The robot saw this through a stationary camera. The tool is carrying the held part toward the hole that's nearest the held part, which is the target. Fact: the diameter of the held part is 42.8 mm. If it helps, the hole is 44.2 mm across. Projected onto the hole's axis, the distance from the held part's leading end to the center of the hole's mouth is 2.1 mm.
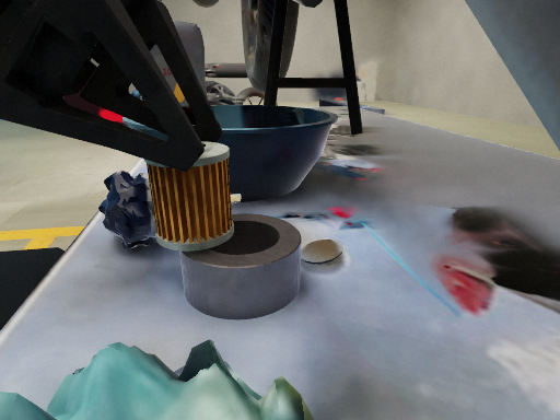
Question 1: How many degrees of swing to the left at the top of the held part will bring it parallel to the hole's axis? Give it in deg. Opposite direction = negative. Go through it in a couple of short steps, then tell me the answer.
Bottom at (196, 232)
30 mm back along its center line: (190, 182)
If it were straight, that would be at (191, 182)
The difference has a component of 0.8 px to the left
At about 1.92 px/mm, that's 0.8 / 1.92 = 0.4 mm
Its top leans asin(0.4 / 30) = 1° that way, so its bottom points to the right
So: -1
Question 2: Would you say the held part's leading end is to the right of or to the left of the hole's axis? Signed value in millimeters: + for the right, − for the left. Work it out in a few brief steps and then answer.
Bottom at (196, 232), hole at (241, 235)
Gap along the axis ≈ 2.1 mm
Pushed straight in, it lands at (196, 236)
Its miss has a component of 44.8 px to the left
Scale that way ≈ 1.78 px/mm
Offset = 44.8 / 1.78 = 25.2 mm
So: -25.2
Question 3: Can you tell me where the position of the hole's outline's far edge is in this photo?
(238, 220)
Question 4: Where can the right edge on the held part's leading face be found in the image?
(234, 229)
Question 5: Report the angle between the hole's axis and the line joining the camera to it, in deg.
64
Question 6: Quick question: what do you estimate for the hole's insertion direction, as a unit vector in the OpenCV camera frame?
[-0.01, 0.93, 0.37]
